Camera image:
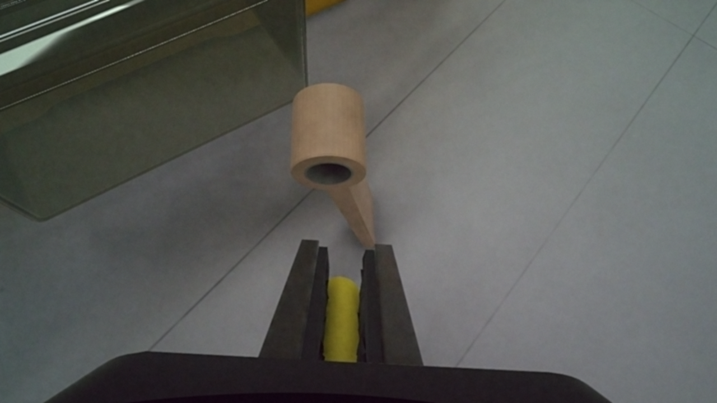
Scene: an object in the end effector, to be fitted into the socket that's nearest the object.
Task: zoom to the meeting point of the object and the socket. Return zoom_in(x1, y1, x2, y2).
zoom_in(210, 90, 490, 370)
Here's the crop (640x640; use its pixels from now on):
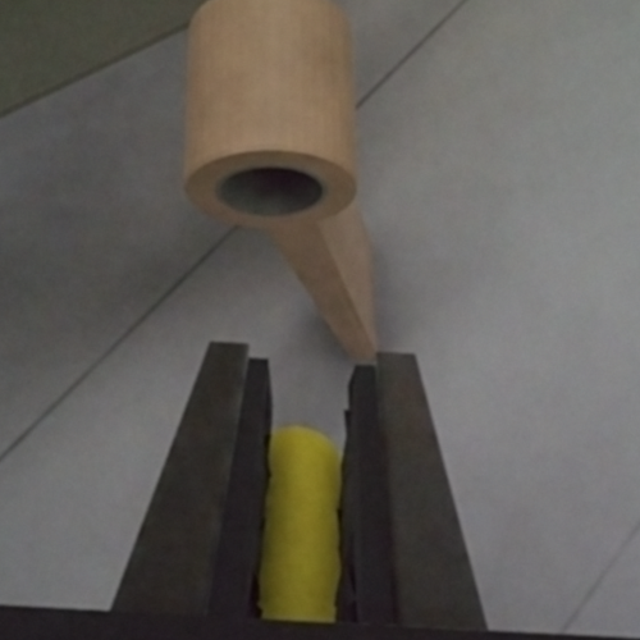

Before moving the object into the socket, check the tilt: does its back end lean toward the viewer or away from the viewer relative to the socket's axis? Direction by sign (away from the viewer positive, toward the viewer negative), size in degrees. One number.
-8

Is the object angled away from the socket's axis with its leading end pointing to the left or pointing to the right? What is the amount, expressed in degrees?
0 degrees

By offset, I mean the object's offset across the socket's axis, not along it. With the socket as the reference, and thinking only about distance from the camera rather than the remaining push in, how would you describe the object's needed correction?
Further from the camera

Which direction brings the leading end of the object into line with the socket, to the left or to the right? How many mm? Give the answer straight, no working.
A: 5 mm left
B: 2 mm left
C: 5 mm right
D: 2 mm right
B

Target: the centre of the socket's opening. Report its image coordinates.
[271, 192]

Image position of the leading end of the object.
[294, 430]

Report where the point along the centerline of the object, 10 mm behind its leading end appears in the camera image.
[295, 520]

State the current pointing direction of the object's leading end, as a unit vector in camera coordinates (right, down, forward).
[-0.04, -0.85, 0.53]

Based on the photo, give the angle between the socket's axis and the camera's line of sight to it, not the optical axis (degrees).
63 degrees

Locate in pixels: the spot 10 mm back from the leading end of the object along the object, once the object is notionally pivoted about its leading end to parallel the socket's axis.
[295, 523]

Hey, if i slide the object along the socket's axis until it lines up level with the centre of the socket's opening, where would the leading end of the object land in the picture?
[291, 185]
